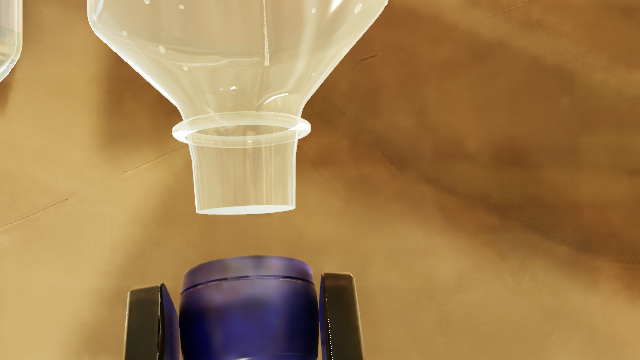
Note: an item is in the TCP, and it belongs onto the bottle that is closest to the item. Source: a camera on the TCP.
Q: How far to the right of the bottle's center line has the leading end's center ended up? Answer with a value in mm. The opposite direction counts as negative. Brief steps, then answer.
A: Leading end at [248, 272], bottle at [246, 210]
Gap along the axis ≈ 14.3 mm
Pushed straight on, it lands at [245, 211]
Its miss has a component of 1.4 px left
Scale that way ≈ 4.34 px/mm
Offset = 1.4 / 4.34 = 0.3 mm
Final answer: -0.3
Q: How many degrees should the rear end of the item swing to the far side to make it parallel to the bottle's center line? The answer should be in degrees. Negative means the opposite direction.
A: 16
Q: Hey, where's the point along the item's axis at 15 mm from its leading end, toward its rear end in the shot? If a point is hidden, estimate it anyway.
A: [250, 339]
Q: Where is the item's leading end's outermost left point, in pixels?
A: [181, 277]
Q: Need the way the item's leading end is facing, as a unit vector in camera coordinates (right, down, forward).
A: [-0.09, -0.92, 0.39]
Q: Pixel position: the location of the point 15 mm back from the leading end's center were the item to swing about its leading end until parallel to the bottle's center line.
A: [251, 339]
